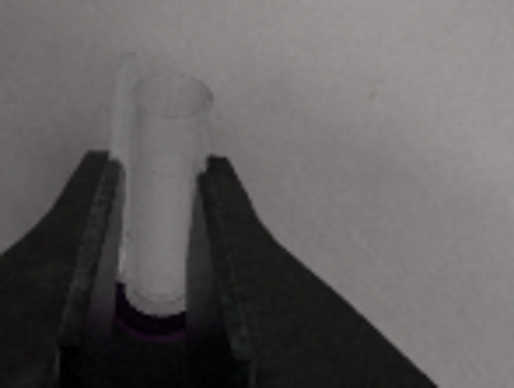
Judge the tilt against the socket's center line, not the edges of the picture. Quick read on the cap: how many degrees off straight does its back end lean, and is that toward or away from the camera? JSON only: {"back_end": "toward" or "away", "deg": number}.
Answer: {"back_end": "away", "deg": 3}
